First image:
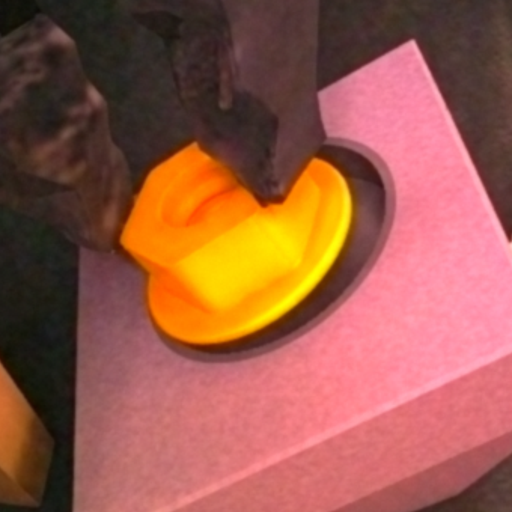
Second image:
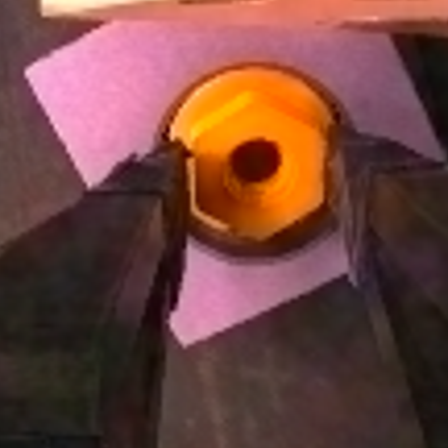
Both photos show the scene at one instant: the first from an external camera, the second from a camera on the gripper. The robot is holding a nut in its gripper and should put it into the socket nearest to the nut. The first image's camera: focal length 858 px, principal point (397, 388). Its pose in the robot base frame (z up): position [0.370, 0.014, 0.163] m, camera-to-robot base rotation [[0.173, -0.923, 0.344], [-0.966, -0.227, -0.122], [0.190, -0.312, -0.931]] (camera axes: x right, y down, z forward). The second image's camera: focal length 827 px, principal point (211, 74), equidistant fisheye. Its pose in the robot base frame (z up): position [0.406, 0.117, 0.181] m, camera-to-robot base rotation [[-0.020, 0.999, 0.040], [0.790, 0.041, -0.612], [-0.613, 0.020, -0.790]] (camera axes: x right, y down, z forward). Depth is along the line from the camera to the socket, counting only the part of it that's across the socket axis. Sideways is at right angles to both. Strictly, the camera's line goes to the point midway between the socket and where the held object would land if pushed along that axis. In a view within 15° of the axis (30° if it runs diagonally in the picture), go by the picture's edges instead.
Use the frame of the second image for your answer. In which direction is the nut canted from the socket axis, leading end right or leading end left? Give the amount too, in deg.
left, 1°
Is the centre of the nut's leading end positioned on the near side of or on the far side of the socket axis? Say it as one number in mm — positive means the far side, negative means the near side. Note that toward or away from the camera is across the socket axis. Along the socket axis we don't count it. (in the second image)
-4
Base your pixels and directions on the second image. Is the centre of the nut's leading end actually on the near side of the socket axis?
yes
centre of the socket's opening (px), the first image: (266, 242)
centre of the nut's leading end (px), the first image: (250, 250)
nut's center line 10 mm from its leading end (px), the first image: (210, 203)
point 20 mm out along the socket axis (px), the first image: (188, 148)
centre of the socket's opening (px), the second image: (256, 168)
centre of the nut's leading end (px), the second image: (254, 152)
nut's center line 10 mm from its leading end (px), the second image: (257, 168)
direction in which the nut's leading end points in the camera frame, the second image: [-0.01, -0.20, 0.98]
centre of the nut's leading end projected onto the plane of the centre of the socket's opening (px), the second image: (253, 148)
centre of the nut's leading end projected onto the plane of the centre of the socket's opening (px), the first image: (262, 263)
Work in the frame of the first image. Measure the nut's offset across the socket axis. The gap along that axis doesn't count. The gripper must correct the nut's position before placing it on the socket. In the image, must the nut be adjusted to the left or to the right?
To the right
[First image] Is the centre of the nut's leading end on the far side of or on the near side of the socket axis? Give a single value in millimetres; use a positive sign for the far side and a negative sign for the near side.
-3
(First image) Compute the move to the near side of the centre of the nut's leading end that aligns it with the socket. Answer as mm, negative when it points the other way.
-3
